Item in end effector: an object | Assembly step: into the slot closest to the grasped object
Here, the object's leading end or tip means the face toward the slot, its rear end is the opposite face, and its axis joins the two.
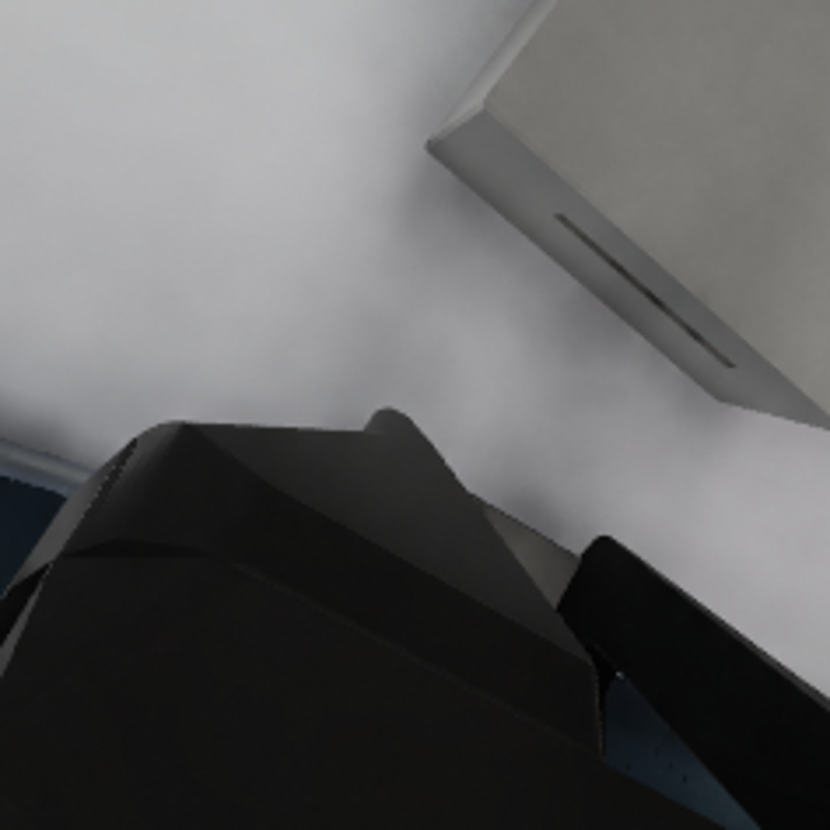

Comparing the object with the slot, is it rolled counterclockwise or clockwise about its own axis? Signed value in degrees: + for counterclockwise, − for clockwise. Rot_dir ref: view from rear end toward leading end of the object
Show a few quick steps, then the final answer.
Across its leading end, its midline runs from (380, 440) to (583, 560)
Matched to the slot, that would run from (383, 439) to (575, 557)
So it's rolled about 12° counterclockwise
=> +12

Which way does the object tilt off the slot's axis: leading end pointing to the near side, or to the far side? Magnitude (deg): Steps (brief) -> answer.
If it were straight, the object would be seen about 92° from end-on
It's seen about 85° from end-on
Its rear end leans 92 - 85 = 7° to the near side, so its leading end points to the far side
=> far side, 7°

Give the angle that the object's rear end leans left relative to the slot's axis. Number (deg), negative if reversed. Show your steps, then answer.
Leading end at (482, 500)
10 mm back along its center line: (440, 573)
If it were straight, that would be at (430, 566)
The difference has a component of 11.8 px right
At about 8.48 px/mm, that's 11.8 / 8.48 = 1.4 mm
Its rear end leans asin(1.4 / 10) = 8° that way, so its leading end points left
=> -8
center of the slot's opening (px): (647, 293)
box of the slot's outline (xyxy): [553, 213, 739, 369]
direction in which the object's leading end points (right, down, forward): [0.50, -0.86, 0.07]
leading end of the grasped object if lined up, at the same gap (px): (484, 501)
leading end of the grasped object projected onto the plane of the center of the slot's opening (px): (648, 288)
